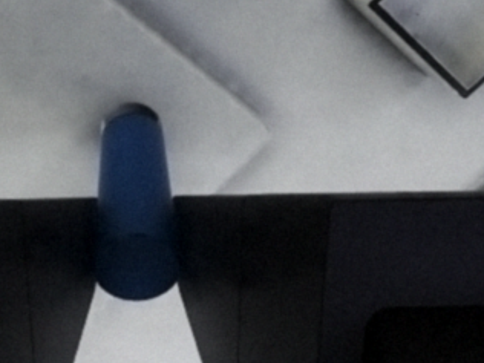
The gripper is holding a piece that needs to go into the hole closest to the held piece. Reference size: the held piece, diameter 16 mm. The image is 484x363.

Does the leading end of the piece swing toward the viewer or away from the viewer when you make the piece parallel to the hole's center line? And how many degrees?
4° away

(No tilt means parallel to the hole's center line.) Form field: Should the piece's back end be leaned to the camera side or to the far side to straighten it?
The back end should be leaned 4° to the camera side.

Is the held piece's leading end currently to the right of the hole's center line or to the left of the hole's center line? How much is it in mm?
0.2 mm right

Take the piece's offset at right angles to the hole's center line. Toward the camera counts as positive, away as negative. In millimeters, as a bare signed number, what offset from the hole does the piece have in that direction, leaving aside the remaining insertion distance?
2.3

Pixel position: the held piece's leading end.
(132, 140)

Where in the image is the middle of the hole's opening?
(131, 131)

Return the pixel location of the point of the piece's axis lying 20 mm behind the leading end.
(134, 182)

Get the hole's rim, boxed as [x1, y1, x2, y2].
[101, 103, 161, 158]

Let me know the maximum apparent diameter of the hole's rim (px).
61

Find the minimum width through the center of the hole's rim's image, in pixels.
55

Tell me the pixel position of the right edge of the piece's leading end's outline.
(163, 138)

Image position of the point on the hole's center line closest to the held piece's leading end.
(132, 148)

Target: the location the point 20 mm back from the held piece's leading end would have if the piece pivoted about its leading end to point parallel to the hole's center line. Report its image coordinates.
(134, 177)

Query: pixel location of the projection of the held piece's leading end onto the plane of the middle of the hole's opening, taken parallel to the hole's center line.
(131, 123)

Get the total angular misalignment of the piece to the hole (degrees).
4
